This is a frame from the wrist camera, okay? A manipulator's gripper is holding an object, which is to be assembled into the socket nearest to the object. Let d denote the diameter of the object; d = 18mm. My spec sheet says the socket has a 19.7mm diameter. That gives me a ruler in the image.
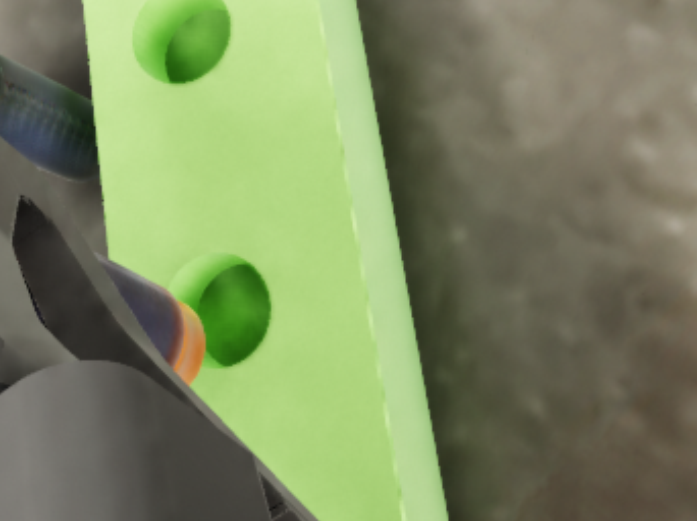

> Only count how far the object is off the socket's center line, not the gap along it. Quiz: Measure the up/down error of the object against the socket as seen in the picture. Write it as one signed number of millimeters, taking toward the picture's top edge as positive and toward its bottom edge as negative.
-8.2 mm

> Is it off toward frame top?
No

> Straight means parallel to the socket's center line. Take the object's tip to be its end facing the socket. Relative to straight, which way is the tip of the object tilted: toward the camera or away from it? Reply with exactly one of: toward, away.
toward

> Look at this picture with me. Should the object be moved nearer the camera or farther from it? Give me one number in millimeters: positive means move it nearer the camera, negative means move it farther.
+0.8 mm

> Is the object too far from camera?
Yes

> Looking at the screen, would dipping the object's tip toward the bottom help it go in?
No
